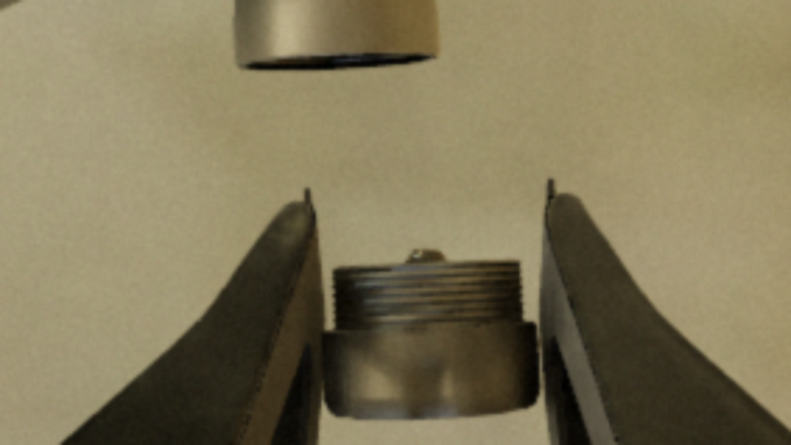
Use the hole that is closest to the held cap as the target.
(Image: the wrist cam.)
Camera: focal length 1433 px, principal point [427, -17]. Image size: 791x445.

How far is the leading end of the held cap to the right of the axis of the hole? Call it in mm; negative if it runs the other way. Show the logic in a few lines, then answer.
Leading end at [426, 248], hole at [338, 62]
Gap along the axis ≈ 23.9 mm
Pushed straight in, it lands at [415, 56]
Its miss has a component of 77.1 px to the right
Scale that way ≈ 7.85 px/mm
Offset = 77.1 / 7.85 = 9.8 mm
Answer: 9.8

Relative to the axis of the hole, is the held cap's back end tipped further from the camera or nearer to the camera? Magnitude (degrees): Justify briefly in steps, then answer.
If it were straight, the held cap would be seen about 93° from end-on
It's seen about 89° from end-on
Its back end leans 93 - 89 = 4° nearer to the camera, so its leading end points further from the camera
Answer: Nearer, 4 degrees
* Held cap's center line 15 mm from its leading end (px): [431, 372]
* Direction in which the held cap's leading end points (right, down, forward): [-0.04, -0.98, 0.21]
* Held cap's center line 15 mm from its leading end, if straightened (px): [432, 371]
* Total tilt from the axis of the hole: 5 degrees
